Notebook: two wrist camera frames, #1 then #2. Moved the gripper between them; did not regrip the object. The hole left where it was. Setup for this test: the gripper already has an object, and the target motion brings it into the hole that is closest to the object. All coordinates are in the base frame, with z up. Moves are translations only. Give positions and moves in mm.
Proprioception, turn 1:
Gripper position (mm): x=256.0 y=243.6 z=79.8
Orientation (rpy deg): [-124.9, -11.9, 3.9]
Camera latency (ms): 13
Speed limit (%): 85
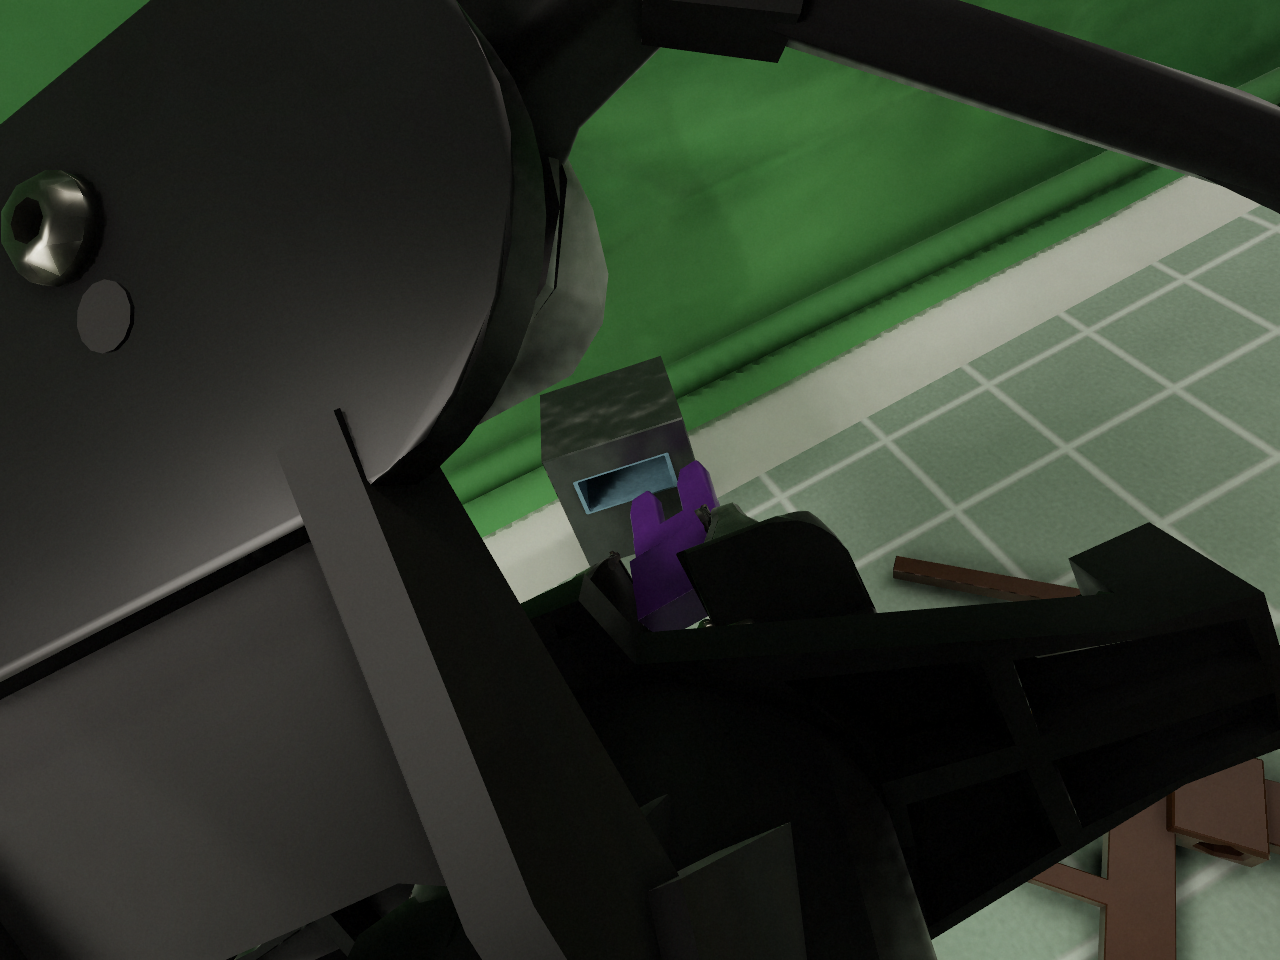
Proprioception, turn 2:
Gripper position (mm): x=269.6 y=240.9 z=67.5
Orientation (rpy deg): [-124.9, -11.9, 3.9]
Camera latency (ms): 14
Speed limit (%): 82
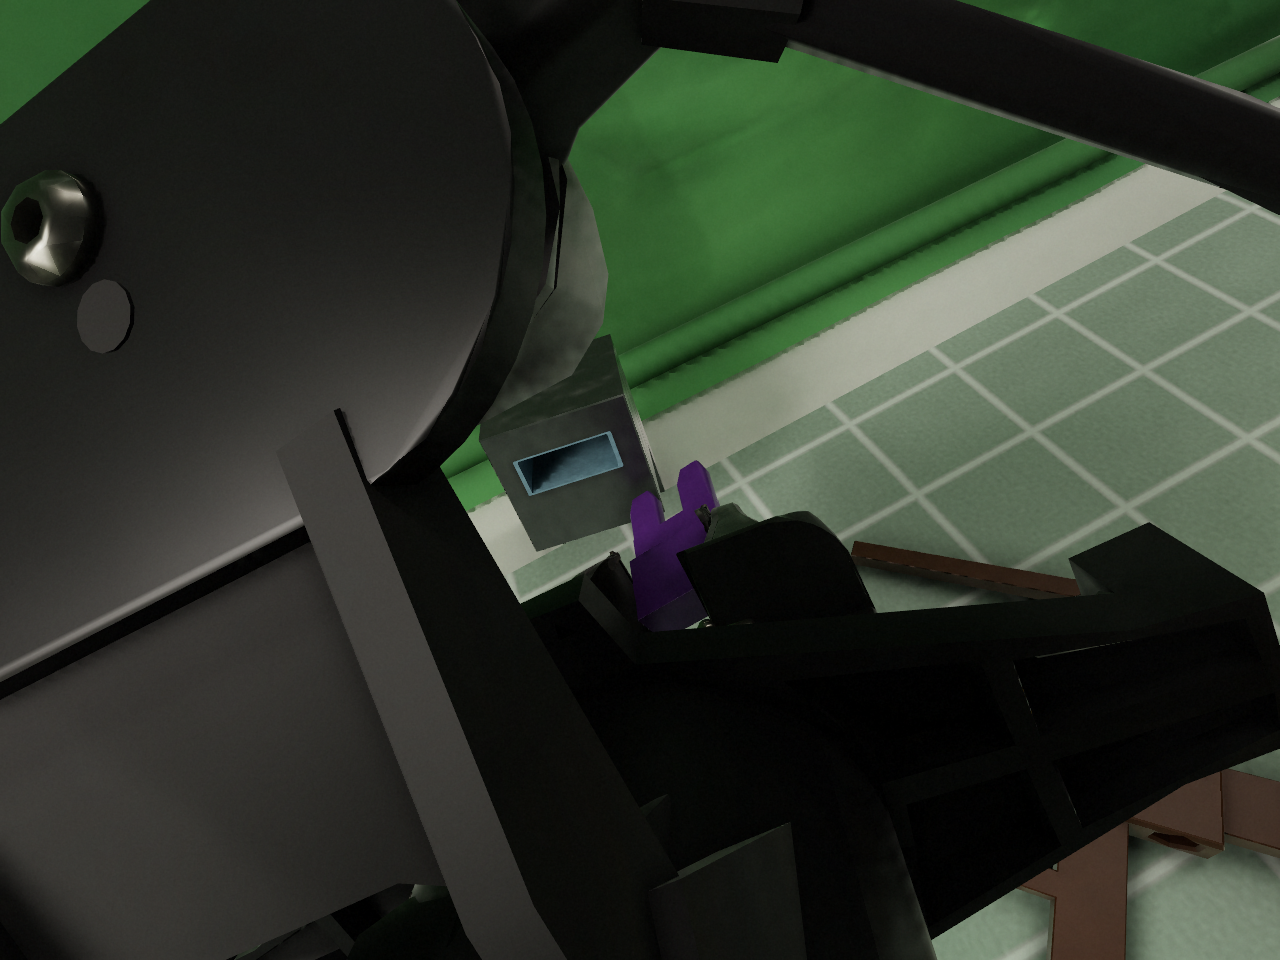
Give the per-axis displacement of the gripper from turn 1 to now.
x=13.6 y=-2.7 z=-12.3
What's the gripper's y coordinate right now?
240.9
